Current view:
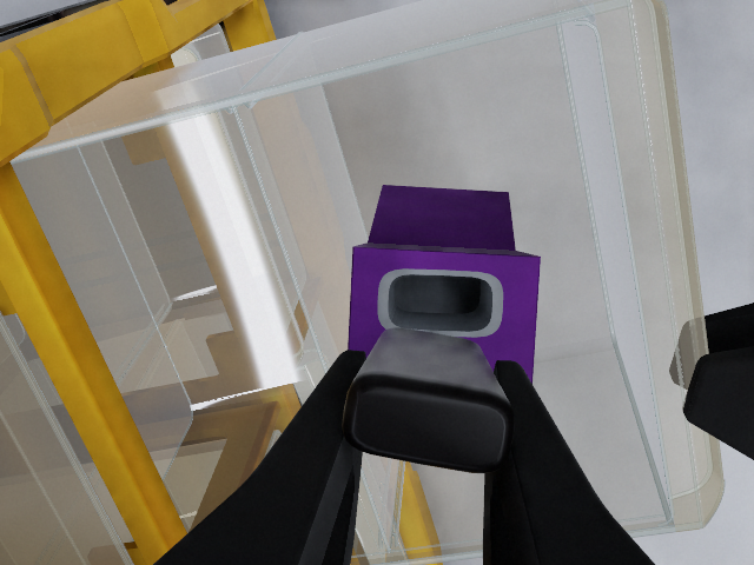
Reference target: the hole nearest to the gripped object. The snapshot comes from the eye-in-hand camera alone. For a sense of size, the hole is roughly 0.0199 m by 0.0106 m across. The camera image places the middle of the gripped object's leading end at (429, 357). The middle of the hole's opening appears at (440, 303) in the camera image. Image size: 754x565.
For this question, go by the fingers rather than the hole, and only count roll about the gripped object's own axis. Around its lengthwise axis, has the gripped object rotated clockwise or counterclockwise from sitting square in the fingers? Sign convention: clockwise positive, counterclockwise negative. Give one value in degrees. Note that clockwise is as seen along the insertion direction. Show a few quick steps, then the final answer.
Across its leading end, its midline runs from (377, 347) to (480, 366)
Square in the fingers, that would run from (376, 353) to (481, 360)
So it's rolled about 7° clockwise
Answer: 7
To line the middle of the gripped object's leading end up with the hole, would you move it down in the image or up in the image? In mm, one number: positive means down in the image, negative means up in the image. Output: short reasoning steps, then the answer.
Leading end at (429, 357), hole at (440, 303)
Gap along the axis ≈ 14.4 mm
Pushed straight in, it lands at (428, 345)
Its miss has a component of 42.6 px down in the image
Scale that way ≈ 5.19 px/mm
Offset = 42.6 / 5.19 = 8.2 mm
Answer: -8.2
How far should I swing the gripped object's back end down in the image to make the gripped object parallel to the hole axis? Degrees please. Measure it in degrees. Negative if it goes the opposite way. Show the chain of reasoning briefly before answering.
Leading end at (429, 357)
50 mm back along its center line: (428, 411)
If it were straight, that would be at (432, 423)
The difference has a component of 12.4 px up in the image
At about 8.56 px/mm, that's 12.4 / 8.56 = 1.4 mm
Its back end leans asin(1.4 / 50) = 2° that way, so its leading end points down in the image
Answer: 2
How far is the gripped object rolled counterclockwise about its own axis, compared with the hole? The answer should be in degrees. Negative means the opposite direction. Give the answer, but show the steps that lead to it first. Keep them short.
Across its leading end, its midline runs from (377, 347) to (480, 366)
Matched to the hole, that would run from (376, 353) to (481, 360)
So it's rolled about 7° clockwise
Answer: -7
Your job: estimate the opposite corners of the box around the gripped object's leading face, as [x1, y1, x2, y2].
[376, 326, 482, 387]
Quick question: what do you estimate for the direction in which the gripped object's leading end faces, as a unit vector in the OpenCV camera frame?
[0.06, -0.04, 1.00]
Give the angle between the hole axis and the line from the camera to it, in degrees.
5°
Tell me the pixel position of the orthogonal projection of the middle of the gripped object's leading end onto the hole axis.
(441, 310)
